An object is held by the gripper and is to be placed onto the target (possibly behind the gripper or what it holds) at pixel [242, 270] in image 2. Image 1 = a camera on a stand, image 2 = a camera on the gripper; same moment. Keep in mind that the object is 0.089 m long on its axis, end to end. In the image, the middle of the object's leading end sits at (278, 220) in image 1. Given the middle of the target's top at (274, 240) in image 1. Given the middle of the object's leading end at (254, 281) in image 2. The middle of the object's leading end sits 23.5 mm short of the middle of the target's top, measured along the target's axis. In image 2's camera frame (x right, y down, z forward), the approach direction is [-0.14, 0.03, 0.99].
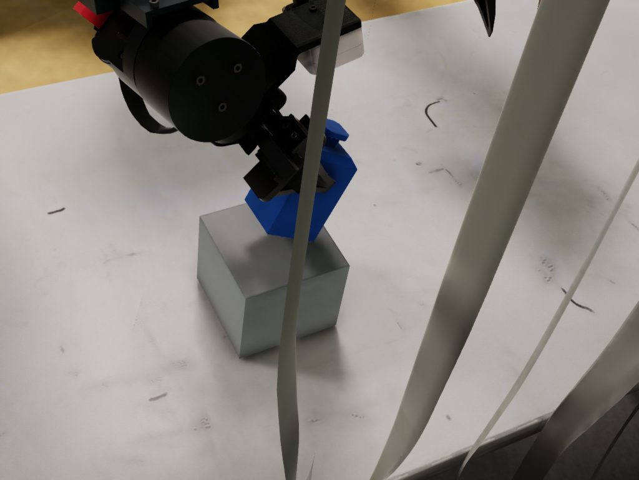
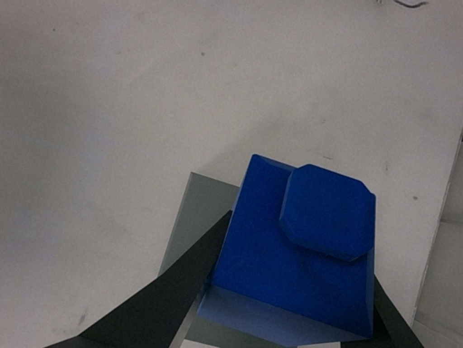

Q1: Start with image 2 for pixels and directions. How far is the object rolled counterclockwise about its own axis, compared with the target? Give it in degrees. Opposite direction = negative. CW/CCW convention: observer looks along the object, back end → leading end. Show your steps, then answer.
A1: Across its leading end, its midline runs from (211, 267) to (296, 296)
Matched to the target, that would run from (210, 270) to (297, 293)
So it's rolled about 4° clockwise
Answer: -4
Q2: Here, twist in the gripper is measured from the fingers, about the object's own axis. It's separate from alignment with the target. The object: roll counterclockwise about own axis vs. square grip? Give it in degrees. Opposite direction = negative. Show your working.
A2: Across its leading end, its midline runs from (211, 267) to (296, 296)
Square in the fingers, that would run from (211, 268) to (297, 295)
So it's rolled about 1° clockwise
Answer: -1
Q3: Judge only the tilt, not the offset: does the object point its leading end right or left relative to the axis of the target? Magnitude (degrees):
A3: left, 2°
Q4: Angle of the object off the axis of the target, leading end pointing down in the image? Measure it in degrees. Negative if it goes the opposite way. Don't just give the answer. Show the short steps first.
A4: Leading end at (254, 281)
50 mm back along its center line: (284, 252)
If it were straight, that would be at (286, 330)
The difference has a component of 71.6 px up in the image
At about 2.92 px/mm, that's 71.6 / 2.92 = 24.5 mm
Its back end leans asin(24.5 / 50) = 29° that way, so its leading end points down in the image
Answer: 29
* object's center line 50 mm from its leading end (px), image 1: (309, 168)
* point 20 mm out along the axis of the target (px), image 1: (276, 223)
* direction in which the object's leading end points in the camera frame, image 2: [-0.16, 0.52, 0.84]
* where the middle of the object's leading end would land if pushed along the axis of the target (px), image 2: (245, 268)
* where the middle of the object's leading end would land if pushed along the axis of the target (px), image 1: (276, 240)
